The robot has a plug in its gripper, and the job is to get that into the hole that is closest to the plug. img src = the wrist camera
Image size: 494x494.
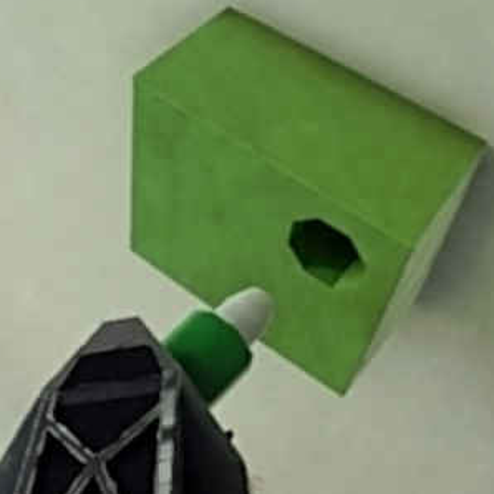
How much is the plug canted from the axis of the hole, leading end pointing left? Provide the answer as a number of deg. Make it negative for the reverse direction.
-2

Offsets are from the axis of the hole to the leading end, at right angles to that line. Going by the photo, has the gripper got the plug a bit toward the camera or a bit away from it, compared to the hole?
A bit away from the camera, 2.9 mm.

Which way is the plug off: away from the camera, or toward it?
away
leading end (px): (262, 299)
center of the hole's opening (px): (325, 254)
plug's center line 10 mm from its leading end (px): (218, 343)
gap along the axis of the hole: 11.3 mm
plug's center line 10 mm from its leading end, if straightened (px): (220, 344)
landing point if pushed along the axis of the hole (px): (306, 251)
